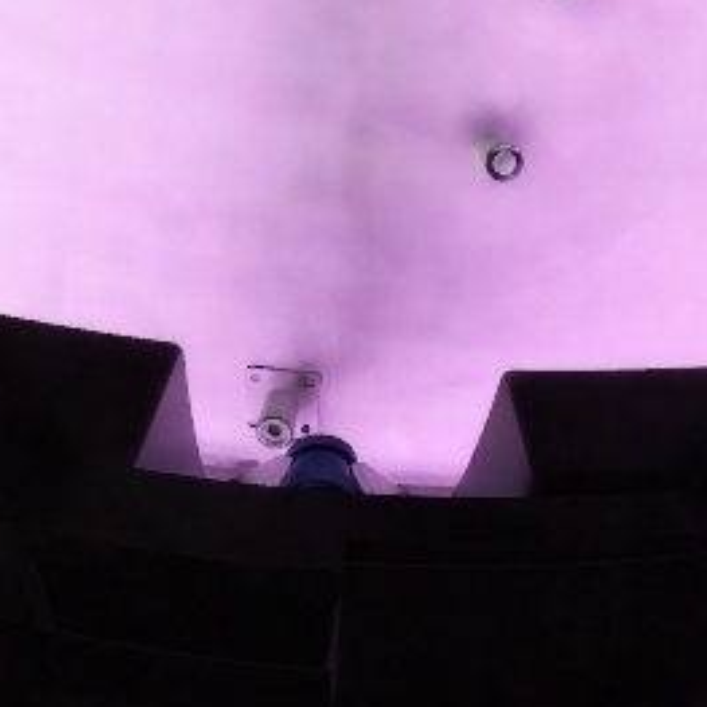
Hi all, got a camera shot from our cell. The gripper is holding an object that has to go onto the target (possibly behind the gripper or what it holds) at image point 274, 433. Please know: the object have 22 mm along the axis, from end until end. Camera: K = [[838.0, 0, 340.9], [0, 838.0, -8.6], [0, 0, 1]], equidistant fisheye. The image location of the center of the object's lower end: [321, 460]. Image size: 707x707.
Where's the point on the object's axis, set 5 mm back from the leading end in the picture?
[320, 475]

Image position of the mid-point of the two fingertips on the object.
[316, 475]

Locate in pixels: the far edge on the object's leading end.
[316, 487]

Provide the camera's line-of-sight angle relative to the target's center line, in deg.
29°

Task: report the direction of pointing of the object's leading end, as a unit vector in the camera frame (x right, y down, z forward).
[0.02, -0.10, 1.00]

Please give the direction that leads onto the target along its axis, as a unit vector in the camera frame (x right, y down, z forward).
[0.03, 0.04, 1.00]

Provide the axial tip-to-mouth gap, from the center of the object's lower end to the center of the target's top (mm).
16.5 mm

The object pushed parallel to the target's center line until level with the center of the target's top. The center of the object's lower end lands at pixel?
[325, 423]

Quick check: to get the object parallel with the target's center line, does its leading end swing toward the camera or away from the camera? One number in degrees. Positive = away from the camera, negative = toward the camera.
8

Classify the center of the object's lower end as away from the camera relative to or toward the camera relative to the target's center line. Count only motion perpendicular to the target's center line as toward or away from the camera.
toward

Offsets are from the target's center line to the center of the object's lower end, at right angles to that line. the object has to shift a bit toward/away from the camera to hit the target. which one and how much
away, 4.6 mm
